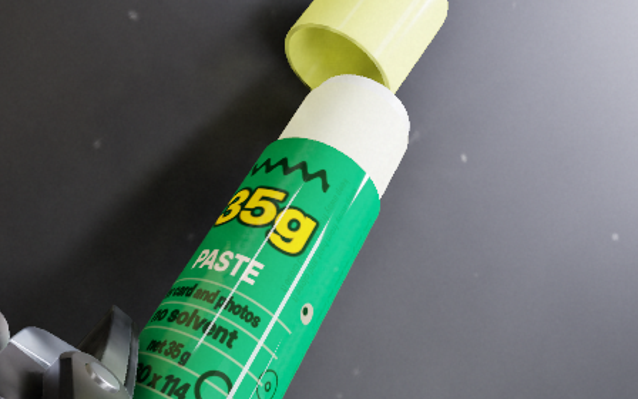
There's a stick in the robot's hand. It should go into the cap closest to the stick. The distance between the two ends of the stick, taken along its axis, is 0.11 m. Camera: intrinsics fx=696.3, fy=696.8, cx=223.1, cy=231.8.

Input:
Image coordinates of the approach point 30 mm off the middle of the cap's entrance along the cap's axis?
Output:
(268, 161)

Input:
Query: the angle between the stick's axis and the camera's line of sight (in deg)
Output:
47°

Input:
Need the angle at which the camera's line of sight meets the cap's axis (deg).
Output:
58°

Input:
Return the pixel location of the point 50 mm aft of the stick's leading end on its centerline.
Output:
(268, 269)

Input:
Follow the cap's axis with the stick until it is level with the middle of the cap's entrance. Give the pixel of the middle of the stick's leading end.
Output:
(373, 96)

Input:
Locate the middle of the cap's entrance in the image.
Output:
(335, 71)

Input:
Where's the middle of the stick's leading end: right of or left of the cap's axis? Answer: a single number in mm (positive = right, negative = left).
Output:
11

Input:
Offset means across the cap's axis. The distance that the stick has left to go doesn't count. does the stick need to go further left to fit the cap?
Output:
yes

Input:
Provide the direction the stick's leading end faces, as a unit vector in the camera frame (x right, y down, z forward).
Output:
[0.48, -0.73, 0.48]

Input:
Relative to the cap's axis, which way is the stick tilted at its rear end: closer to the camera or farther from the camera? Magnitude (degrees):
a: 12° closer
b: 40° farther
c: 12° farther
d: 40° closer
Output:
a

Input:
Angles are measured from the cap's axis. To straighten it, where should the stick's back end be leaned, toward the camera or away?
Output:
It should be leaned away from the camera.

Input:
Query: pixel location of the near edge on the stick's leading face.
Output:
(384, 84)

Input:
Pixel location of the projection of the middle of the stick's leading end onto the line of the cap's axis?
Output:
(322, 88)

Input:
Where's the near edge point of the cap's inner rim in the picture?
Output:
(353, 42)

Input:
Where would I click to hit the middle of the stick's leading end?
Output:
(361, 114)
